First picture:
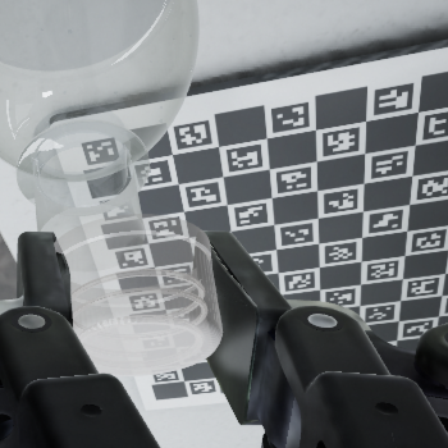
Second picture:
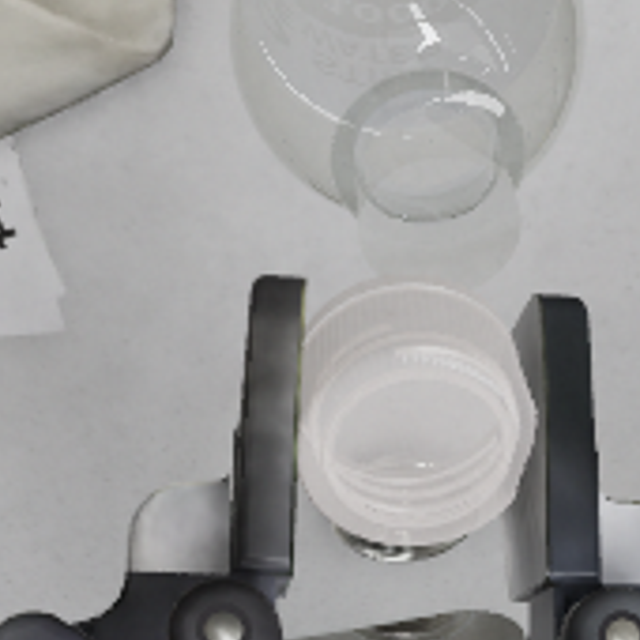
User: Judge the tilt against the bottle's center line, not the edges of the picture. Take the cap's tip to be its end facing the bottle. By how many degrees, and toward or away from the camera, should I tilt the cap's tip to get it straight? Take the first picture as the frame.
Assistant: 10.3 degrees, away from the camera.

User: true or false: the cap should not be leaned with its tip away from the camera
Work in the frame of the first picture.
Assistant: false

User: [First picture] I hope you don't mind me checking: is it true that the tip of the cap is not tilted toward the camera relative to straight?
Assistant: No

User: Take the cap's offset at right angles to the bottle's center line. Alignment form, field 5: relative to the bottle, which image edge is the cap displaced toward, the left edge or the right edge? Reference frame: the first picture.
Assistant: Right edge

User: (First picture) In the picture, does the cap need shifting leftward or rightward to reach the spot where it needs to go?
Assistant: It needs shifting leftward.

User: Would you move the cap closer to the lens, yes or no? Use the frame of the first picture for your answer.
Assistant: No

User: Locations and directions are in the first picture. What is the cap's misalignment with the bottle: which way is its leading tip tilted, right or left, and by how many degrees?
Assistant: Right, 2.4 degrees

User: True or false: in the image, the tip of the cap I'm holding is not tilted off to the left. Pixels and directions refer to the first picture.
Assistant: True
